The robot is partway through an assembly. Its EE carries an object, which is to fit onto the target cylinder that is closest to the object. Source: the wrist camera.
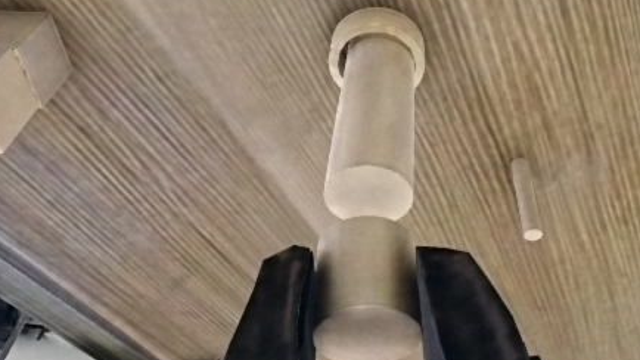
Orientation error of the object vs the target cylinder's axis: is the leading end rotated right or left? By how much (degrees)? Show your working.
Leading end at [366, 247]
20 mm back along its center line: [367, 307]
If it were straight, that would be at [361, 308]
The difference has a component of 5.6 px right
At about 3.68 px/mm, that's 5.6 / 3.68 = 1.5 mm
Its tail end leans asin(1.5 / 20) = 4° that way, so its leading end points left
So: 4 degrees left
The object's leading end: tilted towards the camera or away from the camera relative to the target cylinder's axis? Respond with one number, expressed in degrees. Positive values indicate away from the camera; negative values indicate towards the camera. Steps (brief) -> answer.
If it were straight, the object would be seen about 54° from end-on
It's seen about 53° from end-on
Its tail end leans 54 - 53 = 1° towards the camera, so its leading end points away from the camera
So: 1
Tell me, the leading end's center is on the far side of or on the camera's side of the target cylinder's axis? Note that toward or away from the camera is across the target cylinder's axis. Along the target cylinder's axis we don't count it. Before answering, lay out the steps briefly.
Leading end at [366, 247], target cylinder at [368, 197]
Gap along the axis ≈ 18.3 mm
Pushed straight on, it lands at [370, 201]
Its miss has a component of 3.6 px away from the camera
Scale that way ≈ 2.06 px/mm
Offset = 3.6 / 2.06 = 1.7 mm
So: Far side
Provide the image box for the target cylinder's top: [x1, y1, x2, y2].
[323, 165, 413, 225]
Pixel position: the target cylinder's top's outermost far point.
[366, 226]
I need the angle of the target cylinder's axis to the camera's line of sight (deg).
49
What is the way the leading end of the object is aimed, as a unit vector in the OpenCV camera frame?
[-0.09, -0.63, 0.77]
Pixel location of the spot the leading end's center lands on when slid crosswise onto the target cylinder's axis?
[365, 244]
